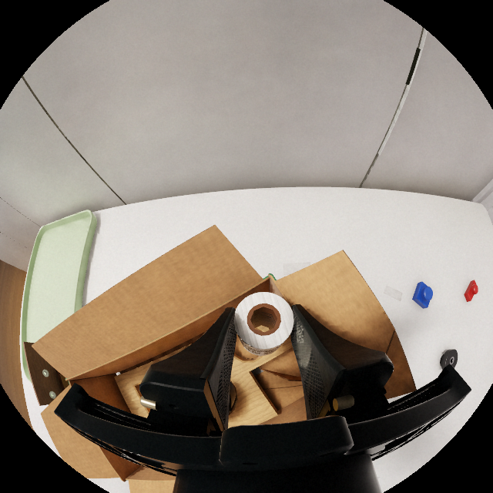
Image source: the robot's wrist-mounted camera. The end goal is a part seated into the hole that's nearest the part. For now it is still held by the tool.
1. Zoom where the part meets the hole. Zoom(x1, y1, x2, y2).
zoom(220, 270, 340, 390)
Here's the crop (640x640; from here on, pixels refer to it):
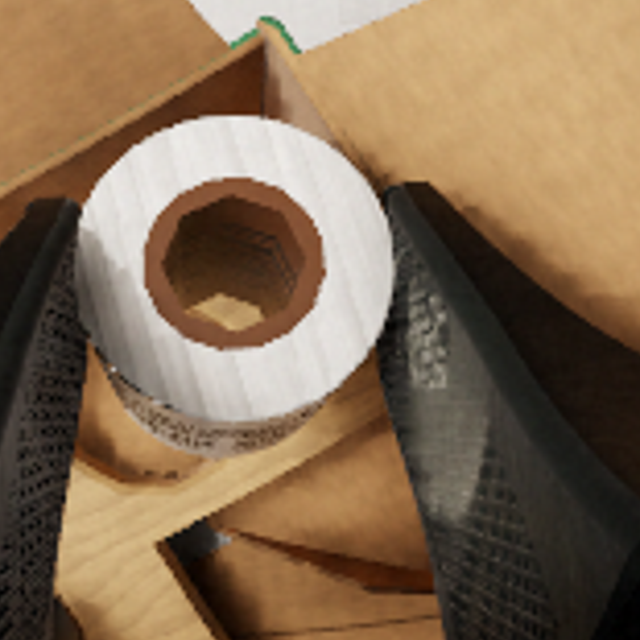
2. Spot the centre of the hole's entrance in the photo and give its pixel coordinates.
(147, 392)
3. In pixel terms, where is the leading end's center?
(222, 344)
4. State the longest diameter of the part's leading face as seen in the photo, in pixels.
234 px
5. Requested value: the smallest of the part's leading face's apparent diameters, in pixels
221 px
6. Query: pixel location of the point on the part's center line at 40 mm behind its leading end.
(232, 276)
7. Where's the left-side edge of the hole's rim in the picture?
(41, 390)
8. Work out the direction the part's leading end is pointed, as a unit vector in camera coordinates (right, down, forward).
[0.05, 0.60, 0.80]
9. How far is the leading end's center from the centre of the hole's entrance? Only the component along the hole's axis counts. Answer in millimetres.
Unclear when looking along the axis: about 33 to 54 mm. A look from the side would help.
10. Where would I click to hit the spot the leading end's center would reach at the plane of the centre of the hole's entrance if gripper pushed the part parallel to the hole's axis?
(227, 330)
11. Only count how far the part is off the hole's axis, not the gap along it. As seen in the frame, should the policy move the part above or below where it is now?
Below
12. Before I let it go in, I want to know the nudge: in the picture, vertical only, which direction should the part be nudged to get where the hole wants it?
Down
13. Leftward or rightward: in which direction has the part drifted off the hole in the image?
Rightward
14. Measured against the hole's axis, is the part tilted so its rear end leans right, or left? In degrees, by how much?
Right, 3 degrees
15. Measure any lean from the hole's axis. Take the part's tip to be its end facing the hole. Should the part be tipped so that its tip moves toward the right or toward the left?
Its tip should move toward the right.
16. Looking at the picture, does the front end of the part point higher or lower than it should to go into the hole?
lower
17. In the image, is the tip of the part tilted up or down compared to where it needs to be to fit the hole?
down
